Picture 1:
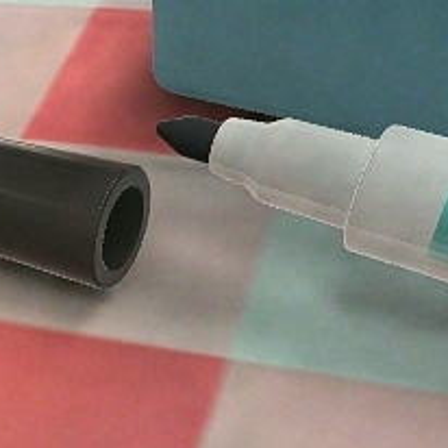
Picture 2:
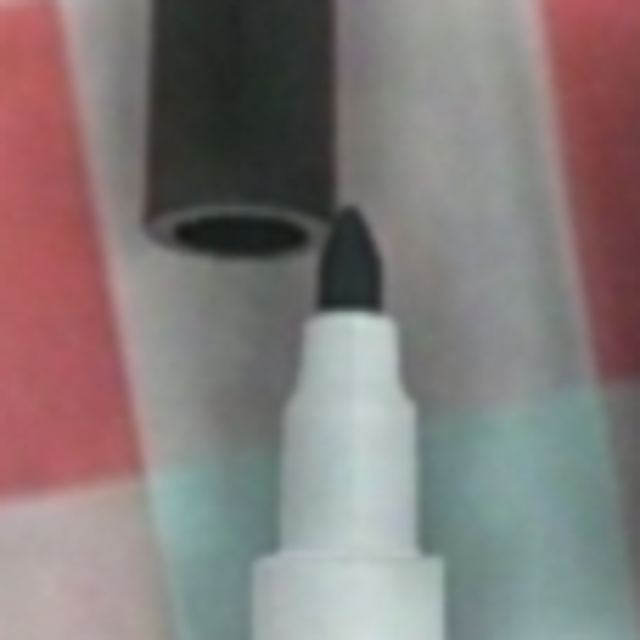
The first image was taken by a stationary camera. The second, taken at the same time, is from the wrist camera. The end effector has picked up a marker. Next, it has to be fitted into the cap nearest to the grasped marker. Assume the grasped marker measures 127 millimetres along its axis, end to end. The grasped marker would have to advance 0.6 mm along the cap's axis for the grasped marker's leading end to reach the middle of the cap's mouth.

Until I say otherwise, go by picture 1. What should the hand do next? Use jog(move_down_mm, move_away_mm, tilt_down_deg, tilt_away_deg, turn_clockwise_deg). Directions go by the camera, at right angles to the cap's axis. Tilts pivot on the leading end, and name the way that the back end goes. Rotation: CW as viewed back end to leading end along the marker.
jog(13.1, -0.5, -3, -4, 0)
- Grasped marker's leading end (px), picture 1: (157, 127)
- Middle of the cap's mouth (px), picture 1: (123, 228)
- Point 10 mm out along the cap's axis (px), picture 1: (196, 248)
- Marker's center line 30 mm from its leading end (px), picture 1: (400, 196)
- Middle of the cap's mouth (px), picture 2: (241, 234)
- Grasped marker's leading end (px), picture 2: (350, 207)
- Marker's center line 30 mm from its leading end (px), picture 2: (349, 605)
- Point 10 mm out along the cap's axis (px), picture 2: (240, 360)
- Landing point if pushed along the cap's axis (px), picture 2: (350, 199)
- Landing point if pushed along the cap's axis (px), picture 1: (153, 126)
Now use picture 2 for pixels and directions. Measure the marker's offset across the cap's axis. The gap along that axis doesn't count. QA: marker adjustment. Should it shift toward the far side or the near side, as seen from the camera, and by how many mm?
Far side, 10.0 mm
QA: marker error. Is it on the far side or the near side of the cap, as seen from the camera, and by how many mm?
Near side, 10.0 mm
